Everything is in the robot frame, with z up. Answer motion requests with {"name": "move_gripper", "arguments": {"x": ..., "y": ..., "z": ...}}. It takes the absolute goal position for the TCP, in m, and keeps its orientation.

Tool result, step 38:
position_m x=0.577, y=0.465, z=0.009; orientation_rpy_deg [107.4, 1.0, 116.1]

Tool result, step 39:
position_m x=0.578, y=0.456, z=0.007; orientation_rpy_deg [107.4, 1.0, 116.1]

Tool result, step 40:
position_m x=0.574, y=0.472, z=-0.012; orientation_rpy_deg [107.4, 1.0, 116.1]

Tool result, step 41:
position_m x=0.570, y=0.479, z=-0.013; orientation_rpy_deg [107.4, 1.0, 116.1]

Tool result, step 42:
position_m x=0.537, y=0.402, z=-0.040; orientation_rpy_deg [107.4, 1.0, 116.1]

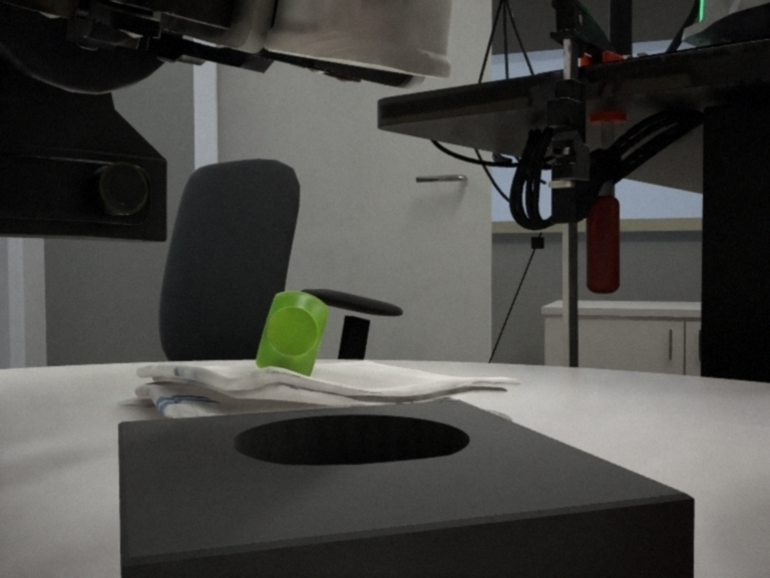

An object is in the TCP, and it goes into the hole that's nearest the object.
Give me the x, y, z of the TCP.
x=0.537, y=0.402, z=-0.040

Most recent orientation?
[107.4, 1.0, 116.1]

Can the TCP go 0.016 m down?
{"name": "move_gripper", "arguments": {"x": 0.537, "y": 0.402, "z": -0.056}}

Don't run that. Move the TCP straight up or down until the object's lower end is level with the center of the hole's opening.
{"name": "move_gripper", "arguments": {"x": 0.537, "y": 0.402, "z": -0.117}}
